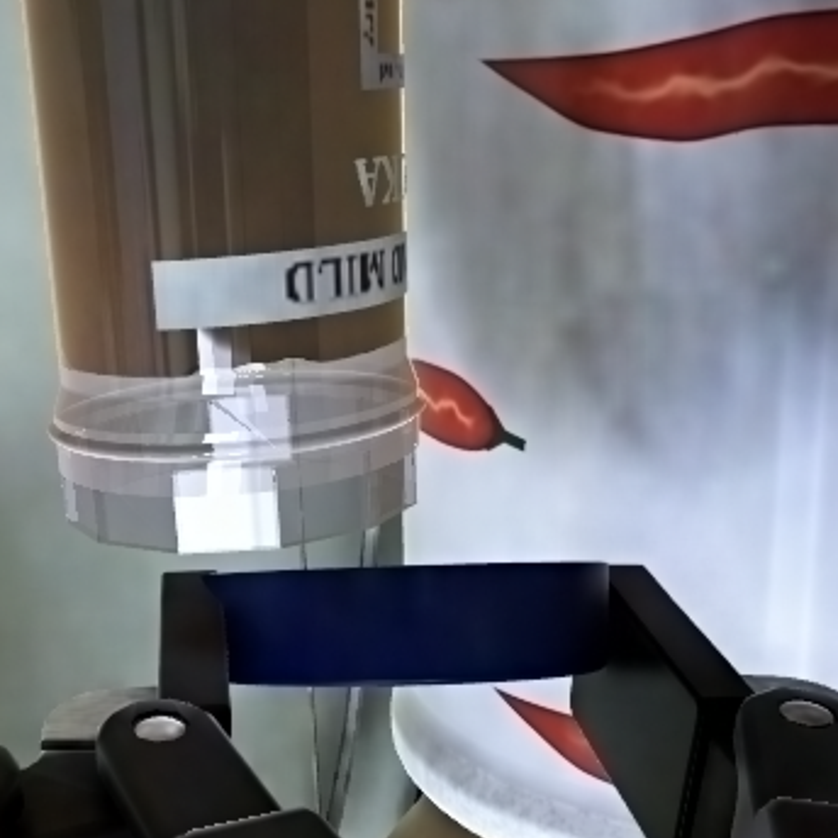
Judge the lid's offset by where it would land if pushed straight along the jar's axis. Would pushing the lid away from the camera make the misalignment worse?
No
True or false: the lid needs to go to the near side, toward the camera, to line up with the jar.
False
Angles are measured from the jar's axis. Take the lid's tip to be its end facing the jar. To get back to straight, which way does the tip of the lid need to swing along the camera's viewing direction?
Toward the camera
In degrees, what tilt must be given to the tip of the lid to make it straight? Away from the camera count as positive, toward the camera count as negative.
-19°
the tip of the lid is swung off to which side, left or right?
right
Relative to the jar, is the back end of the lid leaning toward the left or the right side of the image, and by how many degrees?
Toward the left side, 2 degrees
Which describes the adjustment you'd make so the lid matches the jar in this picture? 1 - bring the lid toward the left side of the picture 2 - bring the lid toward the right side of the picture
1
